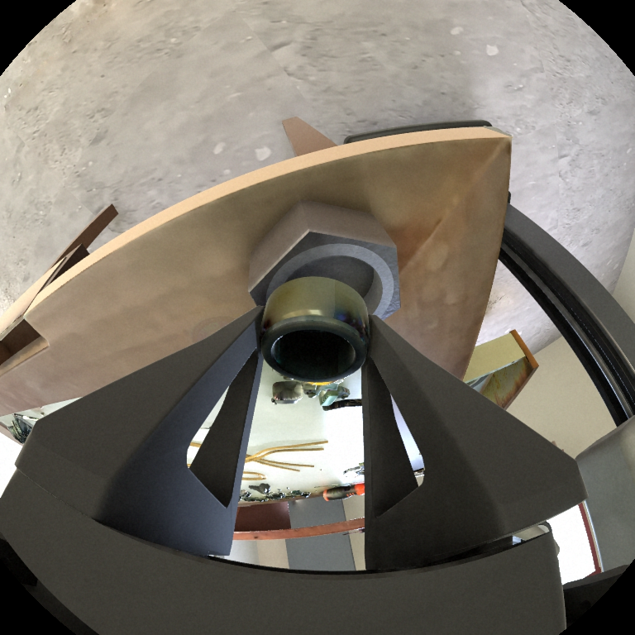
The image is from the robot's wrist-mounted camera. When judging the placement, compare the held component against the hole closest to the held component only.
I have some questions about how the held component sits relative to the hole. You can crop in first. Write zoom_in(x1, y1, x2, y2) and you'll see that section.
zoom_in(210, 170, 460, 420)
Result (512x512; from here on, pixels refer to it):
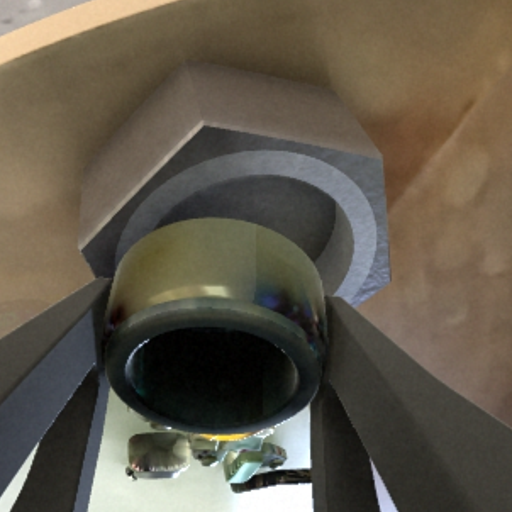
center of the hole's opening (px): [249, 267]
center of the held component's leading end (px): [217, 296]
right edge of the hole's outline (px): [354, 242]
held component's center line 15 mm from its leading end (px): [212, 368]
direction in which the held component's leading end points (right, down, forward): [0.05, -0.73, 0.68]
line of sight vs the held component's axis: 46.3°
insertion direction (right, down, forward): [-0.15, -0.71, 0.69]
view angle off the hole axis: 43.5°
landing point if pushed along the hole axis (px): [214, 279]
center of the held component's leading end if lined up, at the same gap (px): [254, 284]
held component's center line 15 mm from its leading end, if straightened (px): [232, 366]

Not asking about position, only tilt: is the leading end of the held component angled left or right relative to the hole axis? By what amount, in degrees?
right, 11.2°

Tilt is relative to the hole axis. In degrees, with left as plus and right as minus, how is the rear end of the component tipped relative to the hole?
+11.2°

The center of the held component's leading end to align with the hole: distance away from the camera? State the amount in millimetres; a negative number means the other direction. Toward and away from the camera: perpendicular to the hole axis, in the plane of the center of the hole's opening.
-0.8

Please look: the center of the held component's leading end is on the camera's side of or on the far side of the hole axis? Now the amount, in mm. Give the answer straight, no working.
far side, 0.8 mm
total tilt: 11.3°
